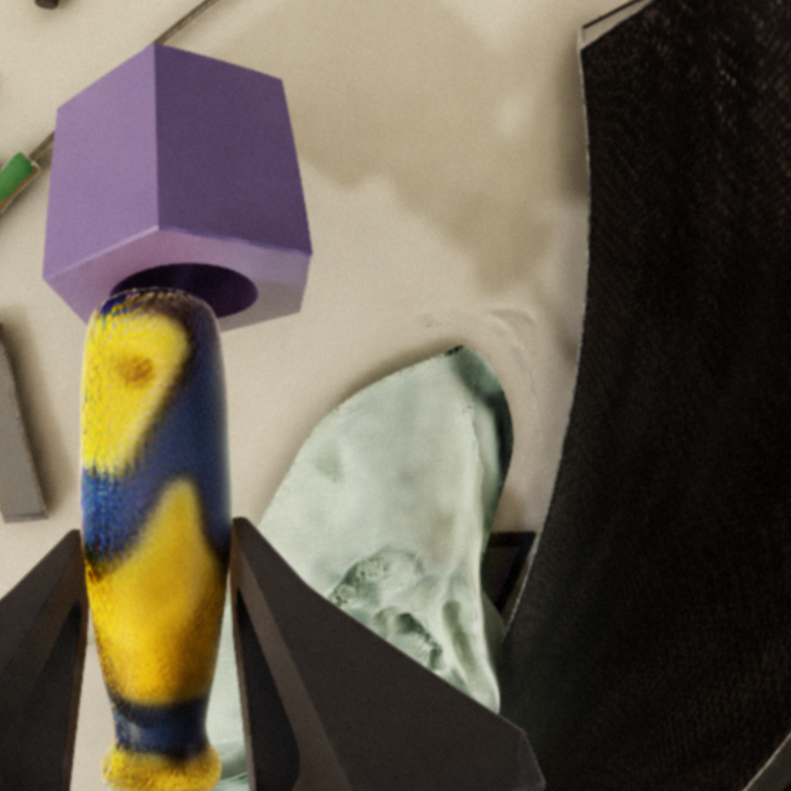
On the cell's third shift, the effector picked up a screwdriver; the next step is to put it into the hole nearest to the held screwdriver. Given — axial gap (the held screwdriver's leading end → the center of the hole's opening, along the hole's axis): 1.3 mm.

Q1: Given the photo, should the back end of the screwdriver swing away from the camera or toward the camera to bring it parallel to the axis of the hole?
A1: Toward

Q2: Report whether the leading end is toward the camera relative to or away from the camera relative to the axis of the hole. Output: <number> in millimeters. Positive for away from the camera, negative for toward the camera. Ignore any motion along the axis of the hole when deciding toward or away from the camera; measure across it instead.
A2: -2

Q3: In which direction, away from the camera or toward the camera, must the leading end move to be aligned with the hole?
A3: Away

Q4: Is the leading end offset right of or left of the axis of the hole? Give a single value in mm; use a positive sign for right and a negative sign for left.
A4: -7

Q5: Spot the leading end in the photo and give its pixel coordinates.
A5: [152, 298]

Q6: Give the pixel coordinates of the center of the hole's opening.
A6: [184, 296]

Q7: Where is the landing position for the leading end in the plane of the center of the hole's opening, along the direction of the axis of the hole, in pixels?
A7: [152, 293]

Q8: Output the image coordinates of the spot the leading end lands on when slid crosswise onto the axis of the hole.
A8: [184, 302]

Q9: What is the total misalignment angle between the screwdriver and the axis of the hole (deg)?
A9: 4°
